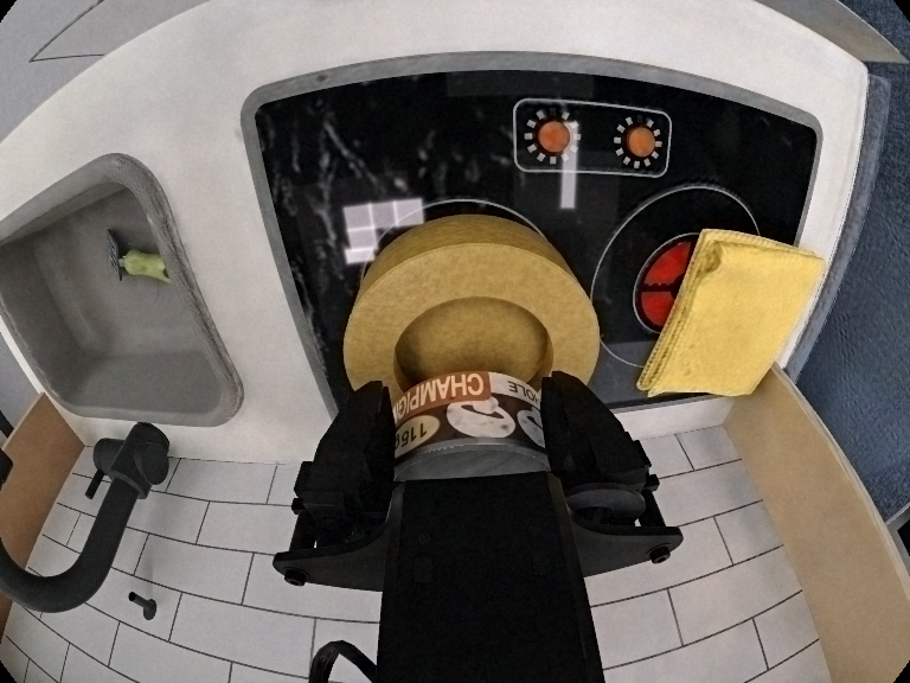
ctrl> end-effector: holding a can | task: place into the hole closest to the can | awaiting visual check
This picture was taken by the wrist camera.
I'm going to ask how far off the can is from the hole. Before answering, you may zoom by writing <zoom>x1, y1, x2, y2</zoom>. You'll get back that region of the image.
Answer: <zoom>370, 240, 660, 530</zoom>
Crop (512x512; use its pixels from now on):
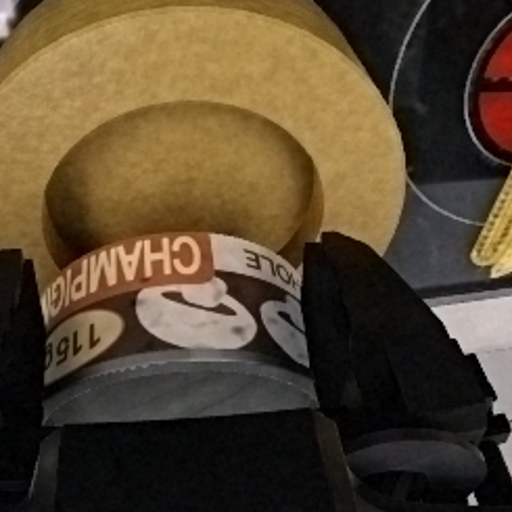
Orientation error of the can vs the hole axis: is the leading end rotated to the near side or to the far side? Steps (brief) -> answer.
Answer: If it were straight, the can would be seen about 49° from end-on
It's seen about 56° from end-on
Its back end leans 56 - 49 = 7° to the far side, so its leading end points to the near side
Answer: Near side
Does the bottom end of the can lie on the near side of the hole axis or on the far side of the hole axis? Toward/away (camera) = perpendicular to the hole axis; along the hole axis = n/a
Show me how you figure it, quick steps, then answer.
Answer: Leading end at (173, 320), hole at (184, 224)
Gap along the axis ≈ 11.5 mm
Pushed straight in, it lands at (170, 285)
Its miss has a component of 59.5 px to the far side
Scale that way ≈ 3.05 px/mm
Offset = 59.5 / 3.05 = 19.5 mm
Answer: Far side
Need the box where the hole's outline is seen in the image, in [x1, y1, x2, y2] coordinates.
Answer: [40, 100, 324, 319]
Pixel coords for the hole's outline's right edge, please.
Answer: (324, 210)
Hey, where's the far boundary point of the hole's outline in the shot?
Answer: (191, 318)
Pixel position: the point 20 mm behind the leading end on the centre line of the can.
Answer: (179, 395)
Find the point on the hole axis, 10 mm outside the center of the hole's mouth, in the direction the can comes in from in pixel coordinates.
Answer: (187, 254)
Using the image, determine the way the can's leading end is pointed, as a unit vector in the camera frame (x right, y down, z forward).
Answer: [-0.04, -0.69, 0.72]
